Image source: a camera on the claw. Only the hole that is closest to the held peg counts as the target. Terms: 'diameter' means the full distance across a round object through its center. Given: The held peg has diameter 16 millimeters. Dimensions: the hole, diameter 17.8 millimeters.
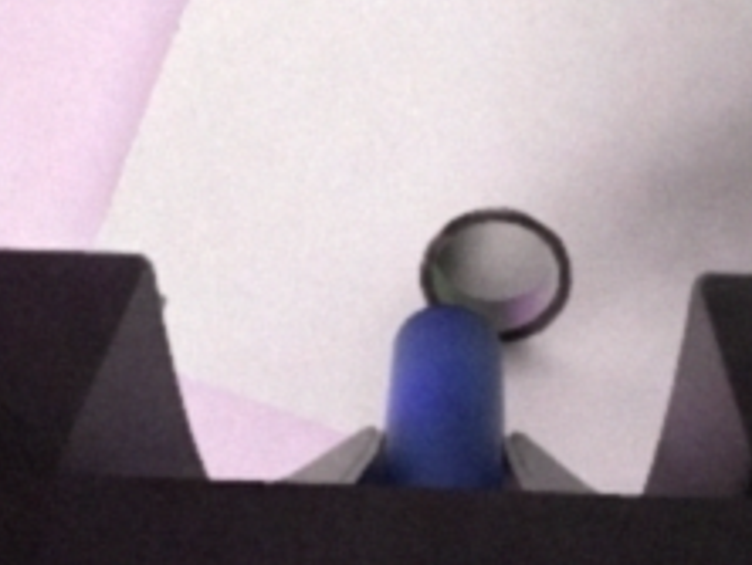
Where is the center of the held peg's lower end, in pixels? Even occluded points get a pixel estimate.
(447, 352)
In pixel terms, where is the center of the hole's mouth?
(495, 278)
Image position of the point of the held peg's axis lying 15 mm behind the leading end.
(444, 422)
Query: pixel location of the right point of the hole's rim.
(559, 277)
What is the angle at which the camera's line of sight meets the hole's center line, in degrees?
34
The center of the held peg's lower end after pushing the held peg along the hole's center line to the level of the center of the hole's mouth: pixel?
(447, 344)
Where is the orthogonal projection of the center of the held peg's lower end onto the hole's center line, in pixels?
(496, 285)
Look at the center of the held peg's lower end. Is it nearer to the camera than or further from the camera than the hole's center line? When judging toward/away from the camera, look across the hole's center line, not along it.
further
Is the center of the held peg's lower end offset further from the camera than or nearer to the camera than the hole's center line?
further
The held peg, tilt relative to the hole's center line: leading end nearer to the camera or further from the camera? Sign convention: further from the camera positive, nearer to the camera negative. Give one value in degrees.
4
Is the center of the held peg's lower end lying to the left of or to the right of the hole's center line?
left
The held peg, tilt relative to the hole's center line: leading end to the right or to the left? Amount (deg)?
1° right
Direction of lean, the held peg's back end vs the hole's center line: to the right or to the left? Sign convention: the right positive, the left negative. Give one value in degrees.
-1
